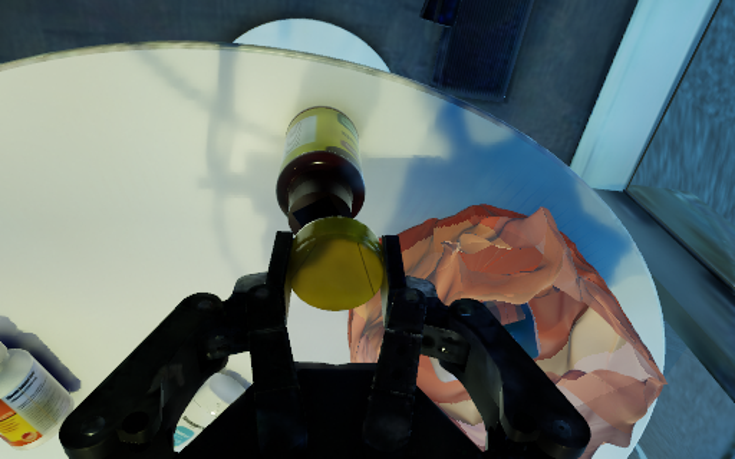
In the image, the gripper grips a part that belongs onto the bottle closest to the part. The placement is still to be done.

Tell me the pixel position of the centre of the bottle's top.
(320, 219)
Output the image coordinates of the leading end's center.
(336, 254)
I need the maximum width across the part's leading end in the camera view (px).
91 px
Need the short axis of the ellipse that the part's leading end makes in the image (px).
72 px
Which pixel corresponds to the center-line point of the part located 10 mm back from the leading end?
(336, 268)
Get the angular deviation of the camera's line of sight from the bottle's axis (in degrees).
32°
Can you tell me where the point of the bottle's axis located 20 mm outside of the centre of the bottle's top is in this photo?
(319, 242)
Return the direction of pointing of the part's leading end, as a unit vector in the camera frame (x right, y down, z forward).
[-0.06, -0.57, 0.82]
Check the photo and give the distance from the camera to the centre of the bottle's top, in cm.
24.1 cm
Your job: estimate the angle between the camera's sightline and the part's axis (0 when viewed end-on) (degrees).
38°
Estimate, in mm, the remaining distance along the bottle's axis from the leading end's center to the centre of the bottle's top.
36 mm
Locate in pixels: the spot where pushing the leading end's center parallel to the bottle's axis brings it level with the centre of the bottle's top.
(335, 211)
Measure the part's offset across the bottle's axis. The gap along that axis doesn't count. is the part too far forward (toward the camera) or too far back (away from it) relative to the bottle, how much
too far forward, 5 mm
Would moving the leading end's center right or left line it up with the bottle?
Left
